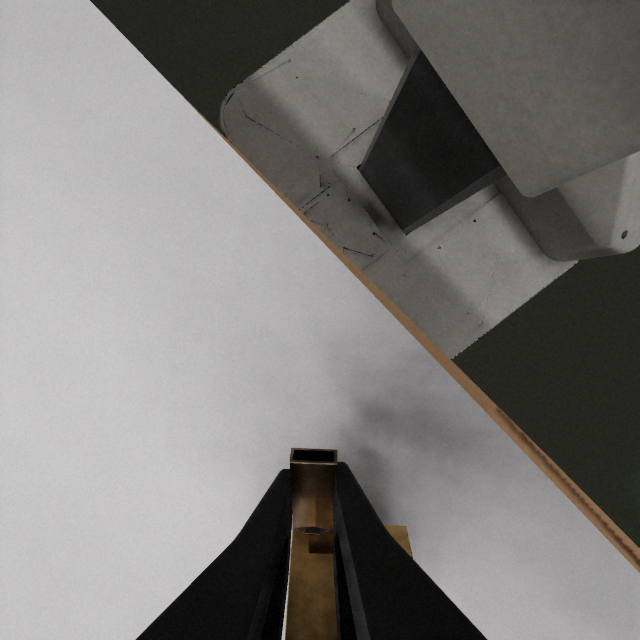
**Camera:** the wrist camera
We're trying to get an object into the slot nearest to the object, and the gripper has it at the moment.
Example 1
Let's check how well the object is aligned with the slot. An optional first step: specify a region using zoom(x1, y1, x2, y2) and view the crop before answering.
zoom(230, 380, 440, 590)
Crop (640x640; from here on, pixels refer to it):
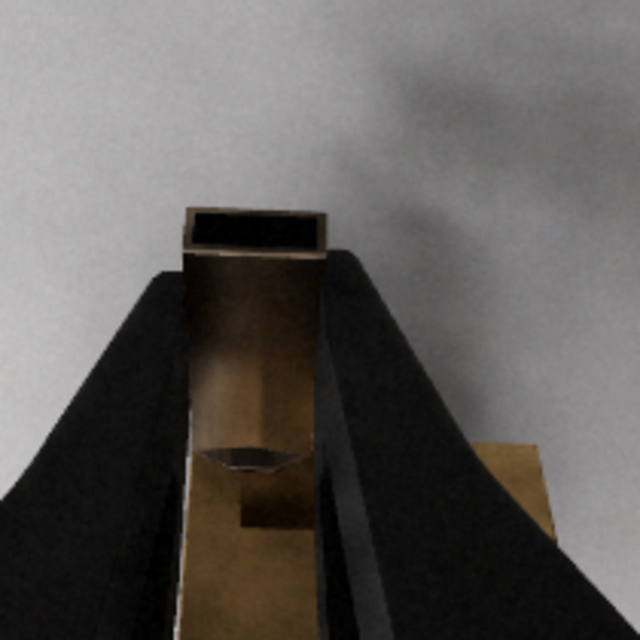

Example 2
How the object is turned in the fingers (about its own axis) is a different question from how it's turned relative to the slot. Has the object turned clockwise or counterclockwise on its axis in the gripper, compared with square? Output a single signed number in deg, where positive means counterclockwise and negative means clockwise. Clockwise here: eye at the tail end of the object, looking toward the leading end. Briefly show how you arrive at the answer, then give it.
Across its leading end, its midline runs from (215, 449) to (289, 452)
Square in the fingers, that would run from (215, 450) to (289, 451)
So it's rolled about 1° clockwise
=> -1

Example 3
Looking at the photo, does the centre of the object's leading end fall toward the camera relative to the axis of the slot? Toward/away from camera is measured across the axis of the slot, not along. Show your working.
Leading end at (252, 450), slot at (306, 499)
Gap along the axis ≈ 2.4 mm
Pushed straight in, it lands at (252, 466)
Its miss has a component of 30.3 px away from the camera
Scale that way ≈ 9.54 px/mm
Offset = 30.3 / 9.54 = 3.2 mm
=> No

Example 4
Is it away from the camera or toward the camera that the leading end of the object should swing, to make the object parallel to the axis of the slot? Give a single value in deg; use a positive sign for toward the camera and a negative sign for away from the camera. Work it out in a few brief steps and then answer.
Leading end at (252, 450)
30 mm back along its center line: (254, 281)
If it were straight, that would be at (258, 235)
The difference has a component of 43.8 px toward the camera
At about 9.02 px/mm, that's 43.8 / 9.02 = 4.9 mm
Its tail end leans asin(4.9 / 30) = 9° that way, so its leading end points away from the camera
=> 9

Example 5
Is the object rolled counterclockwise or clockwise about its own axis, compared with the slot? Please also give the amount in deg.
2° clockwise
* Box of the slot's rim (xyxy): [238, 469, 374, 531]
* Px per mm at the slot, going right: 10.0
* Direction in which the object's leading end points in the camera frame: [-0.02, 0.81, 0.59]
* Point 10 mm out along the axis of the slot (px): (310, 434)
